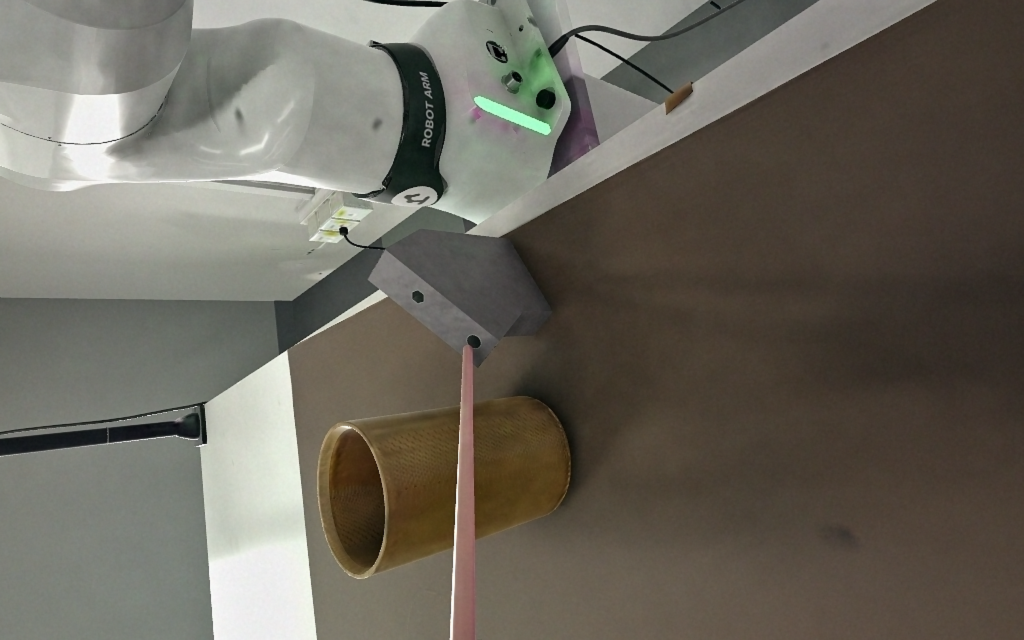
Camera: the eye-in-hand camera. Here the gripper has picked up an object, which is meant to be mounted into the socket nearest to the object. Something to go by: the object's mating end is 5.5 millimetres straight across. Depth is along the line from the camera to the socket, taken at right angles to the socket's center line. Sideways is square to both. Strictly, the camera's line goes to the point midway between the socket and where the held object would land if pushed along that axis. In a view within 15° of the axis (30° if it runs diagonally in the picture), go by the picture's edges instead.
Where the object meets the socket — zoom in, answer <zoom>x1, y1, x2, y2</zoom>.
<zoom>430, 300, 530, 400</zoom>
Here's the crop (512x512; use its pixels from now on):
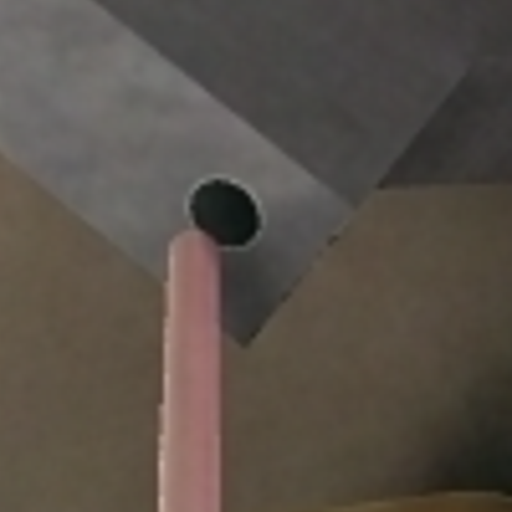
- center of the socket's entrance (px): [224, 213]
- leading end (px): [193, 244]
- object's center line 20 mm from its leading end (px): [191, 341]
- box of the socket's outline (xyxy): [190, 179, 259, 247]
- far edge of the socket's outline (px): [204, 237]
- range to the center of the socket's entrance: 32.4 cm
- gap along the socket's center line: 0.004 m
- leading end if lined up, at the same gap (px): [212, 227]
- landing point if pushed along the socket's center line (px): [205, 230]
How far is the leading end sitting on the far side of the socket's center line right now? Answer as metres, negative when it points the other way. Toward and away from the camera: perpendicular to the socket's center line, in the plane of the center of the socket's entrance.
+0.003
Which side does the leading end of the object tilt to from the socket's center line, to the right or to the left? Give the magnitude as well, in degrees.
19° left
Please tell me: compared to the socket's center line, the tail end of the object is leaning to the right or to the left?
right
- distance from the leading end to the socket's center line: 0.003 m
